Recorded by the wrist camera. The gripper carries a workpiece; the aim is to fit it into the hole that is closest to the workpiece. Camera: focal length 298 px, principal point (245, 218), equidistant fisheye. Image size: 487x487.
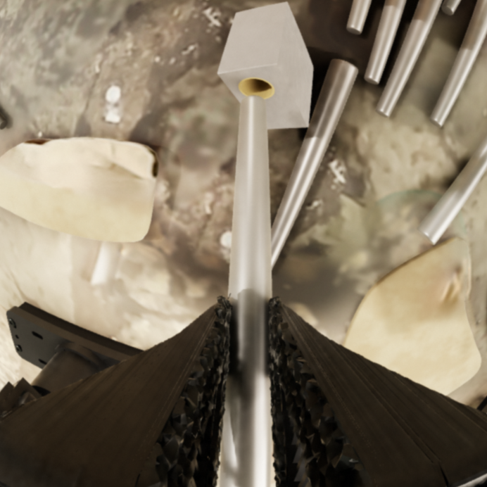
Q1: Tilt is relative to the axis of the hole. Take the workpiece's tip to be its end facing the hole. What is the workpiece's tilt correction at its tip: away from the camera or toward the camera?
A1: The tip needs 4° toward the camera.
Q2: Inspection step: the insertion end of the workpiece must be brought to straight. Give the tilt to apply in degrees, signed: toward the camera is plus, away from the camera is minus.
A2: 4°
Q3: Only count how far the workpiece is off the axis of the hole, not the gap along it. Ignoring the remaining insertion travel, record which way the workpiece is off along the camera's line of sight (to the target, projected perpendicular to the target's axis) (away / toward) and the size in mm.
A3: Toward, 4 mm
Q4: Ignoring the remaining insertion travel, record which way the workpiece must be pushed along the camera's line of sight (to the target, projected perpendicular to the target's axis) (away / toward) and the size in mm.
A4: Away, 4 mm
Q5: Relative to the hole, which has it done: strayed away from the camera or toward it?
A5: toward
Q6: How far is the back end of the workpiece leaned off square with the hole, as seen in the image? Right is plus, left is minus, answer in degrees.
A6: 8°
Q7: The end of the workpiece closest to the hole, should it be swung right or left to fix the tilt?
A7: It should be swung right.
